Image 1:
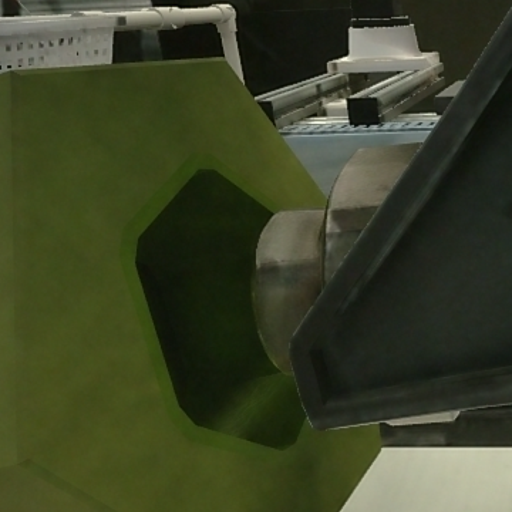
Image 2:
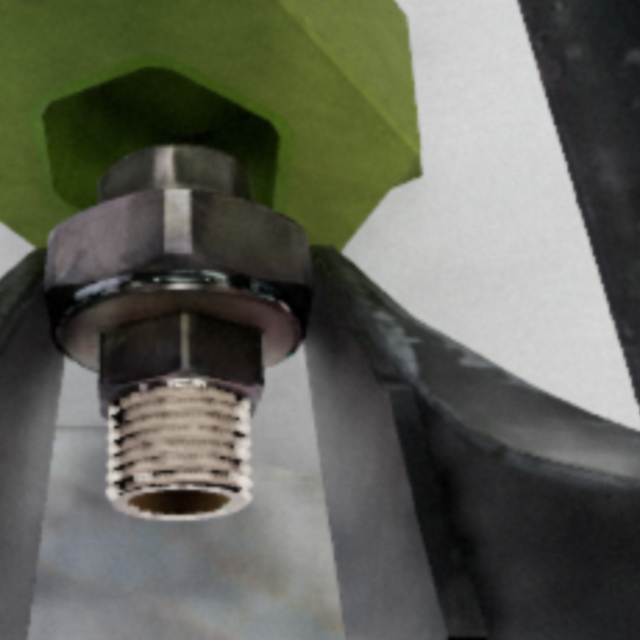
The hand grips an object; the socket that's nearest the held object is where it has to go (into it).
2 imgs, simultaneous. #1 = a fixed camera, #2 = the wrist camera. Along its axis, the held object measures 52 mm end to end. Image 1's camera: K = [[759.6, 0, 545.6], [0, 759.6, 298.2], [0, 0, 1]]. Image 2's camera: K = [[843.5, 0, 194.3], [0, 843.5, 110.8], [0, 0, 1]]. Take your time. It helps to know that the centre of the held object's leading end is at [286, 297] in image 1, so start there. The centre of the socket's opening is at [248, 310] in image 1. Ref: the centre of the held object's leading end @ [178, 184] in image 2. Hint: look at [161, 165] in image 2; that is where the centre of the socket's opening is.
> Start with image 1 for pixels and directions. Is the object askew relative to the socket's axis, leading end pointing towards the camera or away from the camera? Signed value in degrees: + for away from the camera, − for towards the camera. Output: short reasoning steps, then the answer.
If it were straight, the object would be seen about 58° from end-on
It's seen about 67° from end-on
Its tail end leans 67 - 58 = 9° away from the camera, so its leading end points towards the camera
Answer: -9

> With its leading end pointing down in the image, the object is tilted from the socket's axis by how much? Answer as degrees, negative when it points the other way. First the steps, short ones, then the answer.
Leading end at [286, 297]
10 mm back along its center line: [346, 291]
If it were straight, that would be at [341, 283]
The difference has a component of 9.8 px down in the image
At about 6.35 px/mm, that's 9.8 / 6.35 = 1.5 mm
Its tail end leans asin(1.5 / 10) = 9° that way, so its leading end points up in the image
Answer: -9

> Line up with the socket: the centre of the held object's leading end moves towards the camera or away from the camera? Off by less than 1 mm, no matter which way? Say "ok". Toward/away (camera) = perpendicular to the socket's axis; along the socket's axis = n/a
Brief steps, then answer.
Image 1: leading end at [286, 297], socket at [248, 310]
Image 2: leading end at [178, 184], socket at [161, 165]
Let g be the gap along the axis, d the offset away from image 1's camera, and s the offset downward in image 1
s ≈ -0.5 mm
In image 1 it looks 6.0 mm out along the axis: 0.83 g + 0.56 d = 6.0
In image 2 it looks 3.7 mm across the axis (right is positive): 0.99 d + 0.15 s = 3.7
Solving: g = 4.7 mm, d = 3.8 mm
Answer: Towards

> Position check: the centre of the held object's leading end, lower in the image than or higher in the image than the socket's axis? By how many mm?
Higher, 0.5 mm
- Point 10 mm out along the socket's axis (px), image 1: [304, 296]
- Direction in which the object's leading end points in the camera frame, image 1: [-0.99, 0.09, 0.08]
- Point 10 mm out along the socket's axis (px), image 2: [152, 207]
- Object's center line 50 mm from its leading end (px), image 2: [179, 491]
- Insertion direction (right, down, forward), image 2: [0.12, -0.67, 0.73]
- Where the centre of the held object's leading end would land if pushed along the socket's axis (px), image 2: [182, 165]
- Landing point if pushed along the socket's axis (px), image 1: [261, 303]
